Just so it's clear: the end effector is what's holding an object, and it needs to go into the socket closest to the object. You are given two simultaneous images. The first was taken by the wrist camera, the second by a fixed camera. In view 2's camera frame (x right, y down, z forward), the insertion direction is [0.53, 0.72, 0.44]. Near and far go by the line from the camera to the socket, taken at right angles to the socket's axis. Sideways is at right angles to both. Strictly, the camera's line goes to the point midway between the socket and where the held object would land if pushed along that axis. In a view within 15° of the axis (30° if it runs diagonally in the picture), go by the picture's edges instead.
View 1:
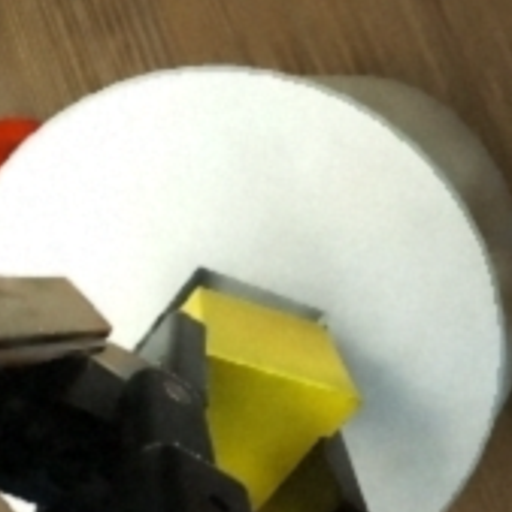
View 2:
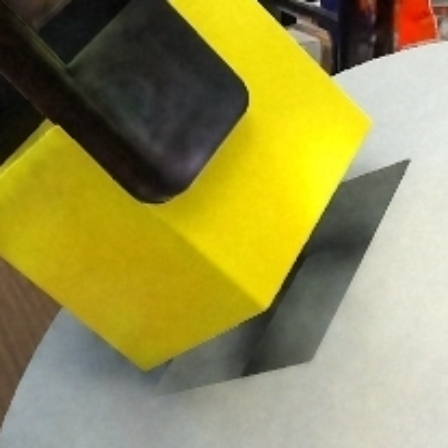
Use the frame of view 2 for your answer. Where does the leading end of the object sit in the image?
(263, 243)
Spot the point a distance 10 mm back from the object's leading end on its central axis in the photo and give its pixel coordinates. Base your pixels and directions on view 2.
(220, 202)
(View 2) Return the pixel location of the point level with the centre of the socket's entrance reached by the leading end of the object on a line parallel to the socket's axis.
(283, 267)
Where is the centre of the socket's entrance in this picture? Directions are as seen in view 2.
(286, 272)
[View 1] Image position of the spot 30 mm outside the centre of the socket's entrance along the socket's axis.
(185, 399)
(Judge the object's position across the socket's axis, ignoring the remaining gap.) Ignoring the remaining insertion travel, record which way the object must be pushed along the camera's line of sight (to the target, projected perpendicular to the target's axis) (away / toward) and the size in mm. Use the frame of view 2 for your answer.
Toward, 1.7 mm
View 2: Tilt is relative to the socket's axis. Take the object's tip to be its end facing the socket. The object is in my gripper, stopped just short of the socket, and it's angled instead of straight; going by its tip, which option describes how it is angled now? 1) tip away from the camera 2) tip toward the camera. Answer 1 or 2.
2
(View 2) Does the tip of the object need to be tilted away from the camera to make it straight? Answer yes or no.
yes
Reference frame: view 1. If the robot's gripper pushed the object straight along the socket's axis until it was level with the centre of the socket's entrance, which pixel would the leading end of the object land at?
(208, 367)
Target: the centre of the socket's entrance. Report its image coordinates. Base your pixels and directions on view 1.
(207, 360)
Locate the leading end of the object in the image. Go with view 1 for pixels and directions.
(204, 374)
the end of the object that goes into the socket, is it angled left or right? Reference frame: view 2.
right
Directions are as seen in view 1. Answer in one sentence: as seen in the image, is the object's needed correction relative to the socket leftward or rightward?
Its needed correction is leftward.
